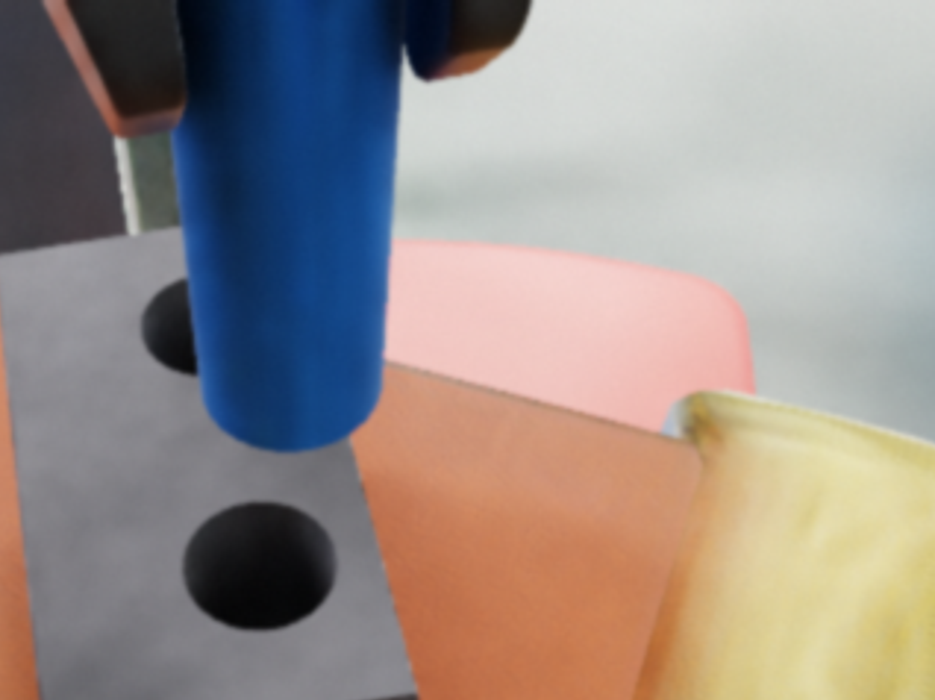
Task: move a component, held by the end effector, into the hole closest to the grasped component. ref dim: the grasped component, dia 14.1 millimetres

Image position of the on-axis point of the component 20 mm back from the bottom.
(285, 174)

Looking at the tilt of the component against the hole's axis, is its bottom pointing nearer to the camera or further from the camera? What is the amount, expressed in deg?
0.8° nearer

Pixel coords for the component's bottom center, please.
(291, 388)

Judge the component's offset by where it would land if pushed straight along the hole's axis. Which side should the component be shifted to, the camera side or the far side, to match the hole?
The far side, 1.1 mm.

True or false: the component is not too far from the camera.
True

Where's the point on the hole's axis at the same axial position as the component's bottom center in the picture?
(250, 379)

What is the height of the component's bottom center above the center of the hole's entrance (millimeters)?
26.0

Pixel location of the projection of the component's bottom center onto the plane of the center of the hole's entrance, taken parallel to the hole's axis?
(292, 573)

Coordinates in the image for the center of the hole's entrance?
(259, 564)

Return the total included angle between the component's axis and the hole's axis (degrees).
1.1
